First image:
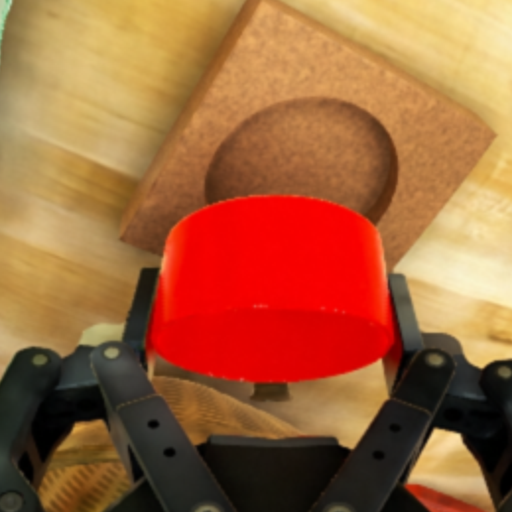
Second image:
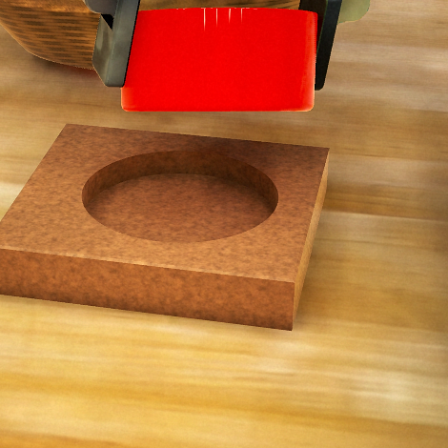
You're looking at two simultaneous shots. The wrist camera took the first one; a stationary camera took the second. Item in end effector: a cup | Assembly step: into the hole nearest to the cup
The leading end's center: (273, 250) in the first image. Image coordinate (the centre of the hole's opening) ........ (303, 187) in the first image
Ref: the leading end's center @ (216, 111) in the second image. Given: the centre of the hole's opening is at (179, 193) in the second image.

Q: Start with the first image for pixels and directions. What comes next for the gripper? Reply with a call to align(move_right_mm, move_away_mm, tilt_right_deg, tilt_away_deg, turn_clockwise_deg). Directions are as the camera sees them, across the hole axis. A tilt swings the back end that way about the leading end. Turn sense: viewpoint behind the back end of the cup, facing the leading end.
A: align(16.1, 0.1, 13, -21, 0)

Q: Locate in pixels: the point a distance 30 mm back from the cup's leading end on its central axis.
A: (272, 336)

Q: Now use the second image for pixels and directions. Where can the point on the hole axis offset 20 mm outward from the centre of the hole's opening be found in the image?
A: (180, 145)

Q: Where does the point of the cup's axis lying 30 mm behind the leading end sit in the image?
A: (217, 29)

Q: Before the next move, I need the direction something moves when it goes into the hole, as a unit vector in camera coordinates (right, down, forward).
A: [0.02, 0.87, 0.49]

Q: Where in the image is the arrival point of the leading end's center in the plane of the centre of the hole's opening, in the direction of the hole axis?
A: (215, 183)

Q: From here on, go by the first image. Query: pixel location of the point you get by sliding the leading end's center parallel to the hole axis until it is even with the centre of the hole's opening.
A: (261, 199)

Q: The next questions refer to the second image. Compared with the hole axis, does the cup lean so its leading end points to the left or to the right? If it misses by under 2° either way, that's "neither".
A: neither

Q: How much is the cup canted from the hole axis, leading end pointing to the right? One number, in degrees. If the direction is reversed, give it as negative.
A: 1
